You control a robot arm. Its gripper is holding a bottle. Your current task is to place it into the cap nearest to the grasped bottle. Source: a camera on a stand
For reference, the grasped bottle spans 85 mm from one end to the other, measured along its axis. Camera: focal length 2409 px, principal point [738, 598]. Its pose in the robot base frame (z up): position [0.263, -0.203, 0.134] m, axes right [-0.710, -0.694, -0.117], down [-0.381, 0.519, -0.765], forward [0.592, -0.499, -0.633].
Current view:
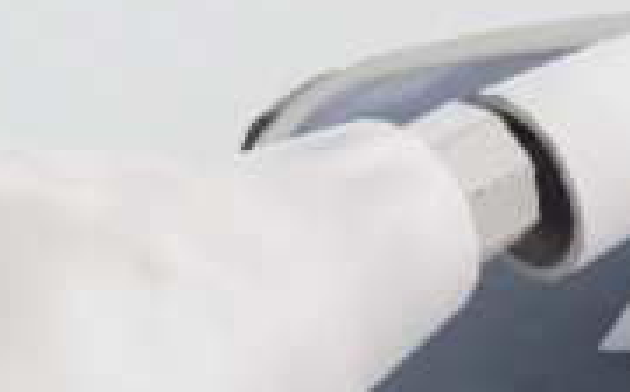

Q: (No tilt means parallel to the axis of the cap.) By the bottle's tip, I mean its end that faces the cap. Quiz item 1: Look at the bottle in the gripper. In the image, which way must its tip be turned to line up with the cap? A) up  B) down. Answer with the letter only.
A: B

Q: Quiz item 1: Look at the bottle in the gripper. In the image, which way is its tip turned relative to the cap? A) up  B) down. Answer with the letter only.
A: A

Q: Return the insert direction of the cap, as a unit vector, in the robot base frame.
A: [0.00, -1.00, -0.06]

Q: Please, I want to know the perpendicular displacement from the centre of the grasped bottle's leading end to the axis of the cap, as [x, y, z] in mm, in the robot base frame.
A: [-1.7, 0.1, -1.4]

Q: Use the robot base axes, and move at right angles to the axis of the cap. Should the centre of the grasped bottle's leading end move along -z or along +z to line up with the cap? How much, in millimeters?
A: 1.4 mm -z

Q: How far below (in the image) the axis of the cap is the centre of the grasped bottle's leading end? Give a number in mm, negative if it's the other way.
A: -2.1

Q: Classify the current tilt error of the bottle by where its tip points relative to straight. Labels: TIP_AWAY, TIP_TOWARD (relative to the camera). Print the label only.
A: TIP_AWAY

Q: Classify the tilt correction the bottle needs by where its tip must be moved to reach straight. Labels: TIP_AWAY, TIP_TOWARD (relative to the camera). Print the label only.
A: TIP_TOWARD

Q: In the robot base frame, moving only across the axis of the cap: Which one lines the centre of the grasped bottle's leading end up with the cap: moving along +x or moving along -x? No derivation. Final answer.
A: -x

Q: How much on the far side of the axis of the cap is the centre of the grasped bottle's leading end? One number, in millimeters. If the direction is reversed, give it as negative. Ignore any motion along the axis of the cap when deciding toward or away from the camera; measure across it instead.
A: 0.7
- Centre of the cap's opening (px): [515, 188]
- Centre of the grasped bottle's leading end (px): [483, 173]
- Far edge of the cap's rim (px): [474, 208]
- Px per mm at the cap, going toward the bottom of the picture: 13.1
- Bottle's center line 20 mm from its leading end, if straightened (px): [276, 277]
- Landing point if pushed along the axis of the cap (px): [498, 166]
